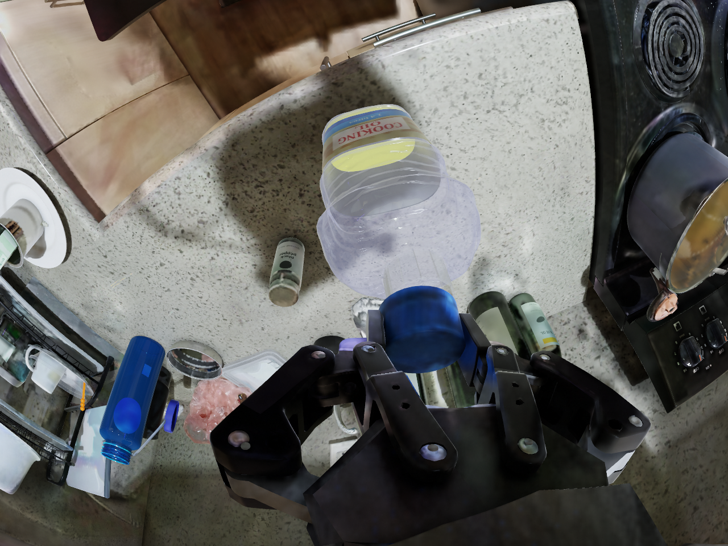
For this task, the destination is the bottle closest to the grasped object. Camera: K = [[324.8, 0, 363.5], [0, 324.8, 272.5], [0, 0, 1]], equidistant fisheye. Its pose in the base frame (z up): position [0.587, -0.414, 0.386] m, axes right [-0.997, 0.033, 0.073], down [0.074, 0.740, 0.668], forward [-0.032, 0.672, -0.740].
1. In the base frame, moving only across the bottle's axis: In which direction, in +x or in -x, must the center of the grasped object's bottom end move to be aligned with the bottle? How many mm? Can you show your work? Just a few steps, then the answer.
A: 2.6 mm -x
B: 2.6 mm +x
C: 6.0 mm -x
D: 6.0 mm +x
Move right ≈ 3.6 mm, along [-0.97, -0.25, 0.00]
Move away from the camera ≈ -3.4 mm, along [-0.25, 0.97, 0.00]
x: 3.6 × -0.97 + -3.4 × -0.25 = -2.6 mm
=> A

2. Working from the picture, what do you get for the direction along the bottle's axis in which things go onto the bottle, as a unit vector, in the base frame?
[0.00, 0.00, -1.00]

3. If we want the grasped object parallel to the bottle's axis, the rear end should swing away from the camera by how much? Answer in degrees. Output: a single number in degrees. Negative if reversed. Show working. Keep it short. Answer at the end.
Leading end at (417, 310)
20 mm back along its center line: (421, 343)
If it were straight, that would be at (424, 341)
The difference has a component of 1.3 px away from the camera
At about 1.14 px/mm, that's 1.3 / 1.14 = 1.1 mm
Its rear end leans asin(1.1 / 20) = 3° that way, so its leading end points towards the camera
=> -3

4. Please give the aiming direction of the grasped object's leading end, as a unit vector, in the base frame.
[-0.07, -0.07, -0.99]

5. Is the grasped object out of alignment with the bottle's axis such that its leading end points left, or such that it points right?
right

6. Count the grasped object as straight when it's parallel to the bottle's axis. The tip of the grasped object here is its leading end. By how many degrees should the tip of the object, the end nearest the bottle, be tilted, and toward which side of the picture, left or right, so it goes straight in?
5° to the left

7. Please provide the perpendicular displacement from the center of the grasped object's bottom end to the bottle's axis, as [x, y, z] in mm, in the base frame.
[-2.6, -4.2, 0.0]

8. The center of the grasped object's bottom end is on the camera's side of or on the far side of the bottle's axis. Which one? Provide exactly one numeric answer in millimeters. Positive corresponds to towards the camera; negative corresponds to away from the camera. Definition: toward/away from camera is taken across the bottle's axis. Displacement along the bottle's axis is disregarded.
-3.4

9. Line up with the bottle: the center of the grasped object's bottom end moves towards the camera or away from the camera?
towards
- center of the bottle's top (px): (422, 302)
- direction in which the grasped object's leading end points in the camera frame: [-0.01, -0.73, 0.69]
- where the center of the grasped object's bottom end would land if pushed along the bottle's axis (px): (416, 308)
